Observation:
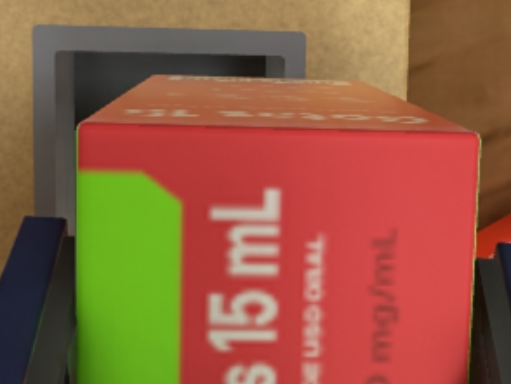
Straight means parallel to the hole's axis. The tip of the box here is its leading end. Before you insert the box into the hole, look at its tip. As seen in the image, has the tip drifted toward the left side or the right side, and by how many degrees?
The right side, 3 degrees

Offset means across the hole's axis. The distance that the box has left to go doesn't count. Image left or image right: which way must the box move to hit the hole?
Image left

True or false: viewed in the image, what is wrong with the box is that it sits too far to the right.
True

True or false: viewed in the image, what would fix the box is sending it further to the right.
False

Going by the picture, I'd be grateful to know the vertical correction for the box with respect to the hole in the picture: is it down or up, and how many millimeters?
Up, 1.3 mm

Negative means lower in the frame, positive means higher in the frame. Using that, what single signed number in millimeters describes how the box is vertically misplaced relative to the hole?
-1.3 mm

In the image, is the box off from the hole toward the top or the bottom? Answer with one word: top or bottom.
bottom
